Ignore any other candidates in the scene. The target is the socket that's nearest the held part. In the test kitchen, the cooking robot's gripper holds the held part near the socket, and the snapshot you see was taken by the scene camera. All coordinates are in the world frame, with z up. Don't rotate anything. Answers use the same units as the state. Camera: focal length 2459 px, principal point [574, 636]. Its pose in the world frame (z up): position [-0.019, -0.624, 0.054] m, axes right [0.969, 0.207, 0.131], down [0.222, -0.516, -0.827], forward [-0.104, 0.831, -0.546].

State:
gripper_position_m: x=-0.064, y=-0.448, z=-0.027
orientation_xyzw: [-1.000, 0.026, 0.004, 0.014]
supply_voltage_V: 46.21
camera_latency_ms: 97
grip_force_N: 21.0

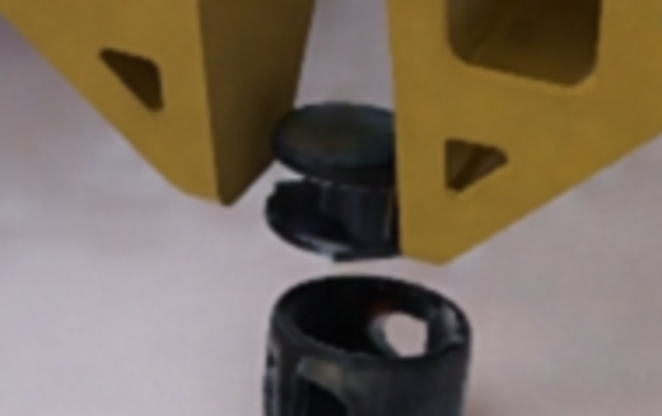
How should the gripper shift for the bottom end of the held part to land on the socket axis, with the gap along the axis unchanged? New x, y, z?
x=-0.061, y=-0.450, z=-0.027
